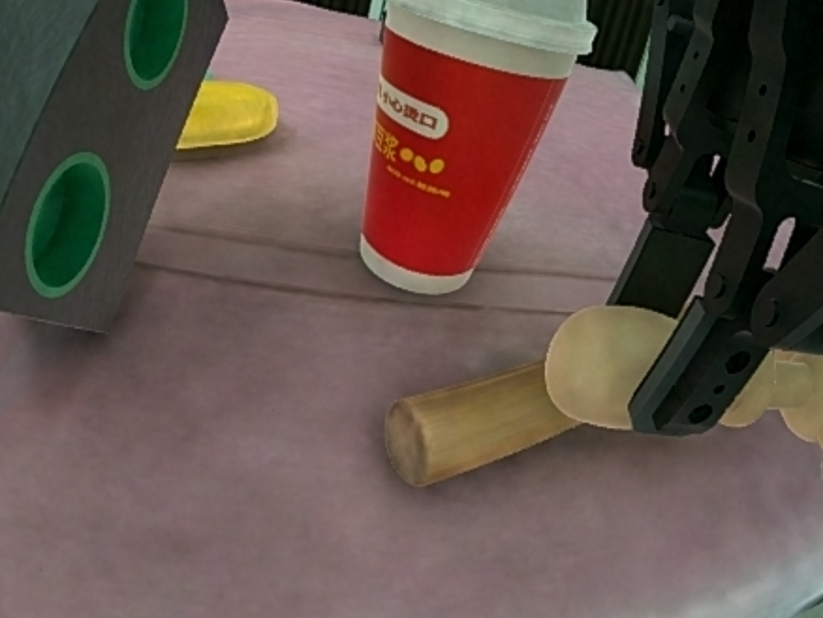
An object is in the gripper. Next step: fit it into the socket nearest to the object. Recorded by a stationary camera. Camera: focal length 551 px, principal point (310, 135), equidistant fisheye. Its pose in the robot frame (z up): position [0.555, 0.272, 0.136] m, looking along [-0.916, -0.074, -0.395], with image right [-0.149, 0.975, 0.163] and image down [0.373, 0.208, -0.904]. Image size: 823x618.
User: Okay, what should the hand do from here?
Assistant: Shift the object 14.2 mm nearer to the camera. Then push it straight in.
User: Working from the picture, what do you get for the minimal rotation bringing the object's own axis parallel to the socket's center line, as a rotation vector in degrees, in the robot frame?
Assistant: [0, 0, 0]
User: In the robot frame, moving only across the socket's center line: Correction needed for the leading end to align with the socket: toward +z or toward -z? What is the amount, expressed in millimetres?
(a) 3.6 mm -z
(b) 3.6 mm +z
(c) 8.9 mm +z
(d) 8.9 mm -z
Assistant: c
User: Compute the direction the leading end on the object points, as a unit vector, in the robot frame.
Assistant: [-0.08, -1.00, -0.01]
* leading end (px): (553, 356)
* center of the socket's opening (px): (71, 225)
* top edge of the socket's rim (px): (92, 164)
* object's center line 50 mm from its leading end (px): (701, 377)
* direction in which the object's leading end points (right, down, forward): [-0.96, -0.23, 0.15]
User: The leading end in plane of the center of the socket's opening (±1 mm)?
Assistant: no
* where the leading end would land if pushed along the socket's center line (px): (95, 233)
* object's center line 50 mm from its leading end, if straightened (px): (700, 378)
